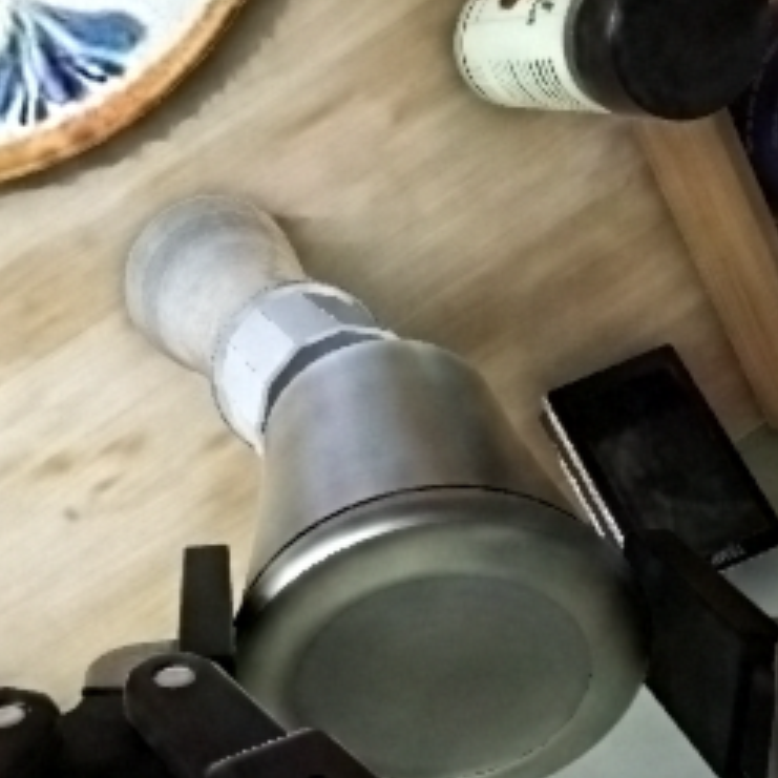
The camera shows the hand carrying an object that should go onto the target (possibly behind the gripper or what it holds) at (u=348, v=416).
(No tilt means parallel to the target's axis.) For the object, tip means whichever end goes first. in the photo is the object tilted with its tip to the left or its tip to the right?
right
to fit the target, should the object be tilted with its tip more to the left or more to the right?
left
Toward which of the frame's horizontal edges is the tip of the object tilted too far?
Toward the top edge
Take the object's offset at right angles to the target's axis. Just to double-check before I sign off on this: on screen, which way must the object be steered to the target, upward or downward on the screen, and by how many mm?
Downward, 2.5 mm
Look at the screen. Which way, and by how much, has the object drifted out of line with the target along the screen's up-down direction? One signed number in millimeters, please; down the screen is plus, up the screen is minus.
-2.5 mm
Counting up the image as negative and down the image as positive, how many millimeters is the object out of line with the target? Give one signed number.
-2.5 mm
